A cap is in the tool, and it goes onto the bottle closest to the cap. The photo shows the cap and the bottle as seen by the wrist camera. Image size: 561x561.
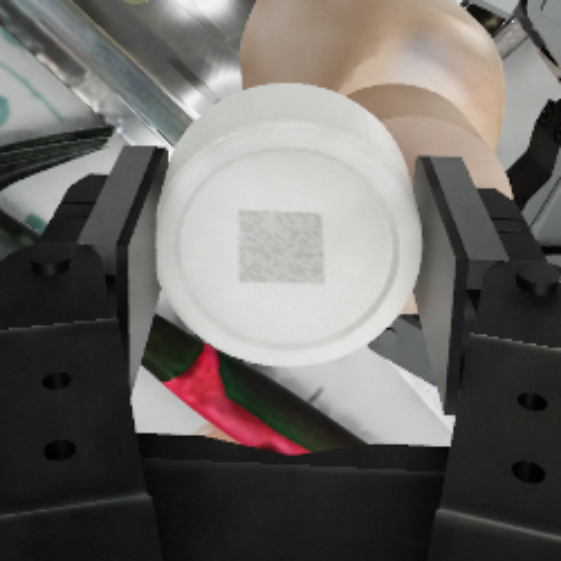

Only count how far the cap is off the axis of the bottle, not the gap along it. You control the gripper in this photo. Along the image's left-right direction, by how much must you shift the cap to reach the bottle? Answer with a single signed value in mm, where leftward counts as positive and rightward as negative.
-18.7 mm
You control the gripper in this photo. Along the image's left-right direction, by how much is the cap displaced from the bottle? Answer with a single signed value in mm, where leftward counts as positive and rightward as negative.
+18.7 mm
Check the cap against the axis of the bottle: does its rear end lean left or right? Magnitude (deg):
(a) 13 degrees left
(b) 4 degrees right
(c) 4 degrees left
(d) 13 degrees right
c
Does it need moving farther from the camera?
Yes.
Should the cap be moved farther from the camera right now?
Yes
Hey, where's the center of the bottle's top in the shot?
[407, 218]
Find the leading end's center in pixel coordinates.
[286, 199]
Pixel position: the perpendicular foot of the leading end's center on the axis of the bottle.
[410, 225]
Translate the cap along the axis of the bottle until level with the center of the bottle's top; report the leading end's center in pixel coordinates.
[285, 192]
